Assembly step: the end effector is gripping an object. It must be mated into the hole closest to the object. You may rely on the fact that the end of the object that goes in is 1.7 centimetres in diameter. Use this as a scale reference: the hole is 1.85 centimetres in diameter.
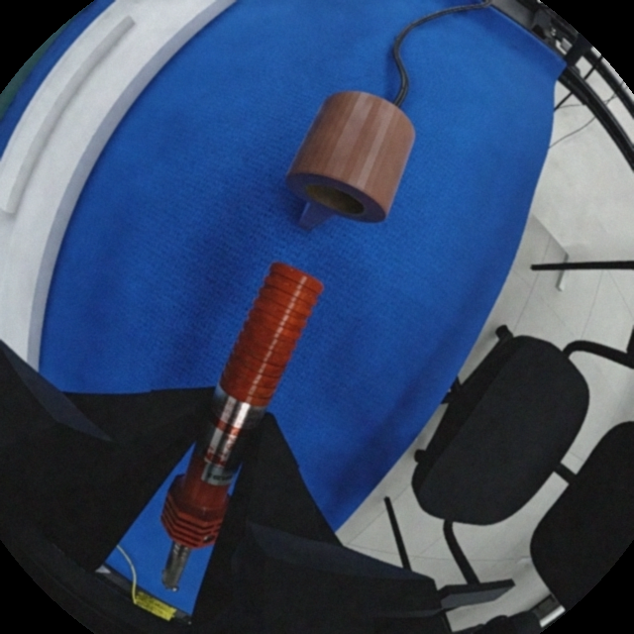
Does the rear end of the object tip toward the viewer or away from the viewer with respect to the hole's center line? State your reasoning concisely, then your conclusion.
If it were straight, the object would be seen about 89° from end-on
It's seen about 85° from end-on
Its rear end leans 89 - 85 = 4° toward the viewer, so its leading end points away from the viewer
=> Toward

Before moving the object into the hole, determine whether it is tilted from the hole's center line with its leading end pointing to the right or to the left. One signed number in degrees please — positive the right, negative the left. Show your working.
Leading end at (298, 272)
50 mm back along its center line: (232, 418)
If it were straight, that would be at (246, 418)
The difference has a component of 12.8 px to the left
At about 3.07 px/mm, that's 12.8 / 3.07 = 4.2 mm
Its rear end leans asin(4.2 / 50) = 5° that way, so its leading end points to the right
=> 5

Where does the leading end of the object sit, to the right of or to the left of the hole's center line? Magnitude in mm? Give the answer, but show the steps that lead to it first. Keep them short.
Leading end at (298, 272), hole at (334, 200)
Gap along the axis ≈ 24.2 mm
Pushed straight in, it lands at (328, 197)
Its miss has a component of 6.3 px to the left
Scale that way ≈ 3.38 px/mm
Offset = 6.3 / 3.38 = 1.9 mm
=> Left, 1.9 mm

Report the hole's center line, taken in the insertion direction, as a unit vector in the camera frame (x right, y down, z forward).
[0.36, -0.93, -0.11]

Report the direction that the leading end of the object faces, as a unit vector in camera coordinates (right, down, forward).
[0.43, -0.90, -0.03]
